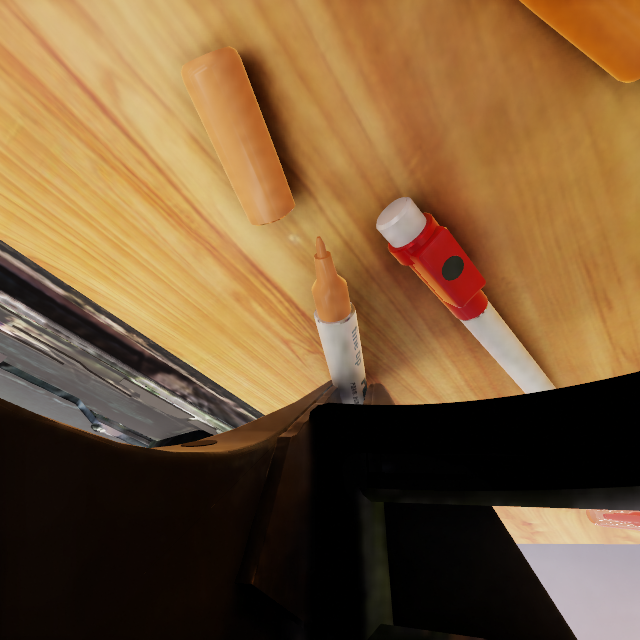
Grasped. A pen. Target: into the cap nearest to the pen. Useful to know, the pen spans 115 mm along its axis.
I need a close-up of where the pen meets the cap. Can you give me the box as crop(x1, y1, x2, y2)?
crop(220, 120, 460, 360)
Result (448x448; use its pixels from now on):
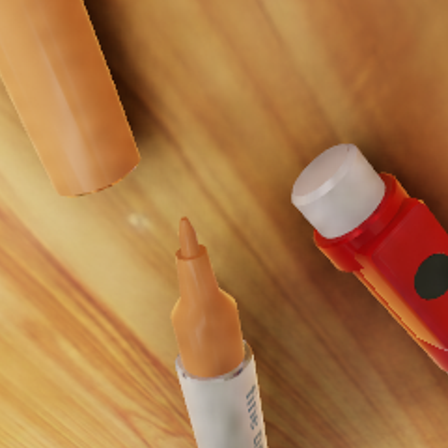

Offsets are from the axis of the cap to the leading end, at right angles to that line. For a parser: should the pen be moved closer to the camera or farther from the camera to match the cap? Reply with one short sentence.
It should be moved farther from the camera.

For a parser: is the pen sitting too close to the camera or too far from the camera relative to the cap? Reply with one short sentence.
It is too close to the camera.

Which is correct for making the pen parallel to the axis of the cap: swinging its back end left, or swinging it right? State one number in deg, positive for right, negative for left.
+5.9

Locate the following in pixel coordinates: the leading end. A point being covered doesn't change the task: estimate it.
(183, 218)

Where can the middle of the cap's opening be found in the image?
(97, 175)

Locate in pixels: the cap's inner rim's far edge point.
(94, 162)

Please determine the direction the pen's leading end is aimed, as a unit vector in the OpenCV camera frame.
[-0.19, -0.74, -0.65]

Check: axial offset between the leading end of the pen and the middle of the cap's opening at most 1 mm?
No

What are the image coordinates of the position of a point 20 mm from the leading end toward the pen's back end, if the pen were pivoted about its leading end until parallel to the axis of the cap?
(221, 332)

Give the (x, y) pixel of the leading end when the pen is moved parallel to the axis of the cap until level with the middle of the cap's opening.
(168, 171)
